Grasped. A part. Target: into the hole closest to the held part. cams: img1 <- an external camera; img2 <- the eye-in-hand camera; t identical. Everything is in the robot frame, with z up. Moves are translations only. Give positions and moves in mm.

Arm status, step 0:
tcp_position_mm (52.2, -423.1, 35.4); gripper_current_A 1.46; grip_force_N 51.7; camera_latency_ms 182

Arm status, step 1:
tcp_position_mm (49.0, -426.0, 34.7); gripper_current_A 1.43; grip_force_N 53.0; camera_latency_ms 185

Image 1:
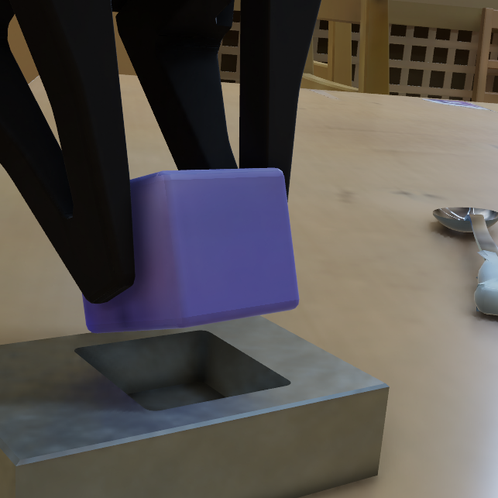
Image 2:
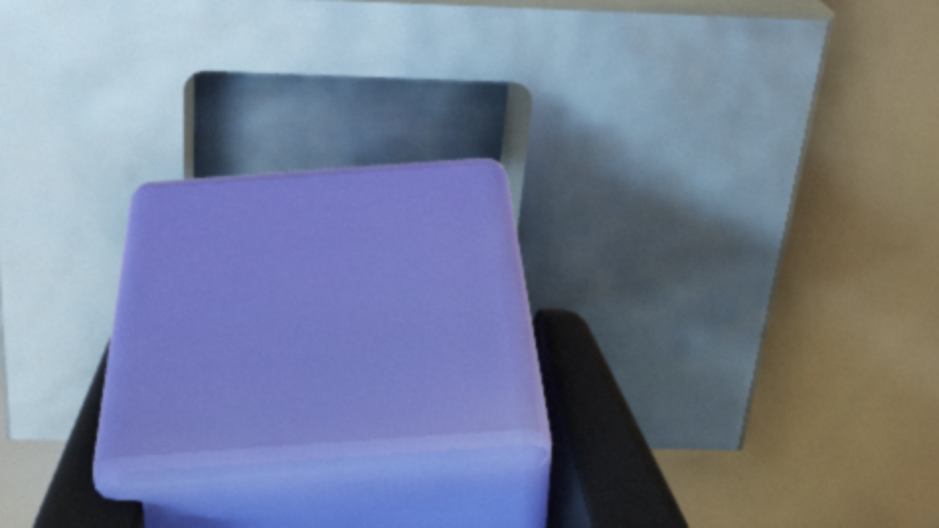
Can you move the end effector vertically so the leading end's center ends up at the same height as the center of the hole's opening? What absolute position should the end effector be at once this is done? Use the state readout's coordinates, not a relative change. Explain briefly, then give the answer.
Now at (49.0, -426.0, 34.7)
Move by (0.0, 0.0, -8.7)
x: 49.0 + 0.0 = 49.0
y: -426.0 + 0.0 = -426.0
z: 34.7 - 8.7 = 26.0
=> (49.0, -426.0, 26.0)
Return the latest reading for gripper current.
1.43 A
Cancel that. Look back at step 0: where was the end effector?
(52.2, -423.1, 35.4)
